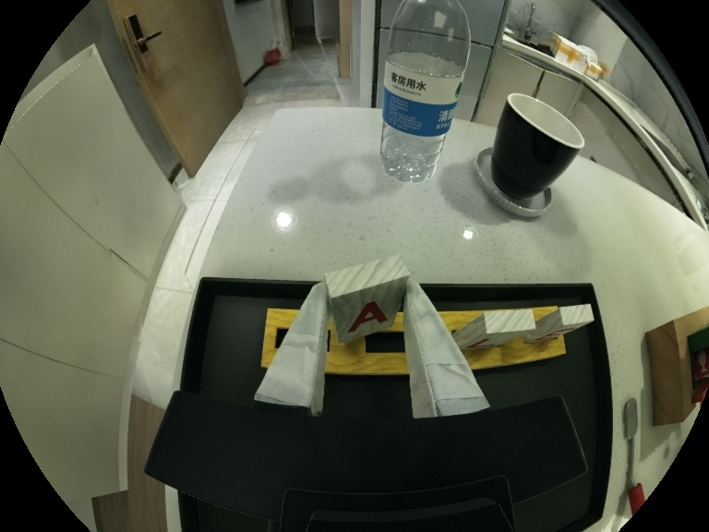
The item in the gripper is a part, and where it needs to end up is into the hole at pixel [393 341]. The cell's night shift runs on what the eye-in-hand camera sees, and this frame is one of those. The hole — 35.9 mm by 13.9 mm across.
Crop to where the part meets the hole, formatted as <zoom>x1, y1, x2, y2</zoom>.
<zoom>290, 180, 500, 390</zoom>
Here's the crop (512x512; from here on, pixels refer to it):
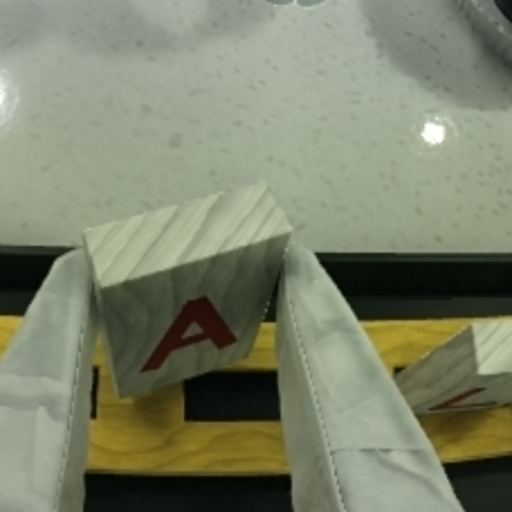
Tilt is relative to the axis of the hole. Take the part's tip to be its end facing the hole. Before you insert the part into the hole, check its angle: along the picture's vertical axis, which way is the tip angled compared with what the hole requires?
Down
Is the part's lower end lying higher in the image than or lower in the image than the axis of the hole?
Higher
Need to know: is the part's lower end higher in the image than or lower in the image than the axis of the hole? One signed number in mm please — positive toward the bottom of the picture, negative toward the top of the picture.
-7.3
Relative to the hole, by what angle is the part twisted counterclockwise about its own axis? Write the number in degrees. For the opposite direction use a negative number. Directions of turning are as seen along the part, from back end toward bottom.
+19.8
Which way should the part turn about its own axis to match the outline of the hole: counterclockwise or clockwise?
Clockwise
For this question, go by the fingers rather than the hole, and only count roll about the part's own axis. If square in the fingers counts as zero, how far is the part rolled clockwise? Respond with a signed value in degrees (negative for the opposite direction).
-20.4
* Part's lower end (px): (178, 358)
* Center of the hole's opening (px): (252, 395)
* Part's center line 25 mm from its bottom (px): (181, 312)
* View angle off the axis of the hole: 13.3°
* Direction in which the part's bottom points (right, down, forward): [0.00, 0.58, 0.81]
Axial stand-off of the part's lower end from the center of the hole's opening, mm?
Can't tell exactly from nearly end-on: roughly 10 to 27 mm. A look from the side would help.
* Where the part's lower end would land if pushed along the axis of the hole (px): (176, 369)
